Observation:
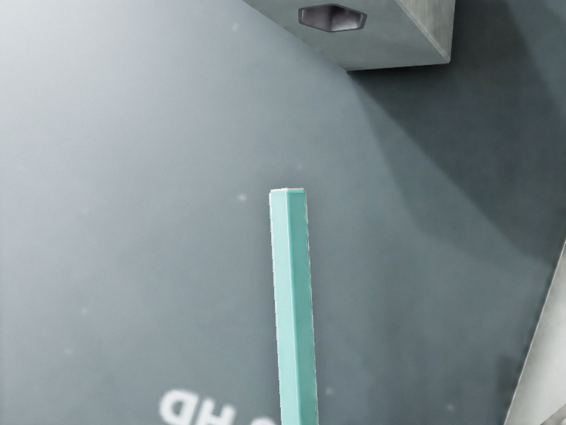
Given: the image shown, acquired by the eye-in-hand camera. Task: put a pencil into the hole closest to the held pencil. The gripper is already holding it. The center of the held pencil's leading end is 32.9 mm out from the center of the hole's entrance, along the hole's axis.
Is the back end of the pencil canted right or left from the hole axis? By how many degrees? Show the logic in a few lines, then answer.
Leading end at [287, 188]
30 mm back along its center line: [296, 349]
If it were straight, that would be at [273, 349]
The difference has a component of 22.5 px right
At about 5.39 px/mm, that's 22.5 / 5.39 = 4.2 mm
Its back end leans asin(4.2 / 30) = 8° that way, so its leading end points left
Answer: Right, 8°

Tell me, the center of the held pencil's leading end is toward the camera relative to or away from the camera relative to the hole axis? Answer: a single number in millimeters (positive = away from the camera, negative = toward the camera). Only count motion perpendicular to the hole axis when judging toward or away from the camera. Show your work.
Leading end at [287, 188], hole at [331, 19]
Gap along the axis ≈ 32.9 mm
Pushed straight in, it lands at [302, 12]
Its miss has a component of 4.8 px toward the camera
Scale that way ≈ 2.02 px/mm
Offset = 4.8 / 2.02 = 2.4 mm
Answer: -2.4

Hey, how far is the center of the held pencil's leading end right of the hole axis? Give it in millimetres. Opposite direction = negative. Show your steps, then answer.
Leading end at [287, 188], hole at [331, 19]
Gap along the axis ≈ 32.9 mm
Pushed straight in, it lands at [302, 12]
Its miss has a component of 30.1 px left
Scale that way ≈ 5.32 px/mm
Offset = 30.1 / 5.32 = 5.7 mm
Answer: -5.7
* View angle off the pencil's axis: 88°
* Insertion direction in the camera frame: [0.09, -1.00, 0.01]
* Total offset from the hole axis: 6.1 mm
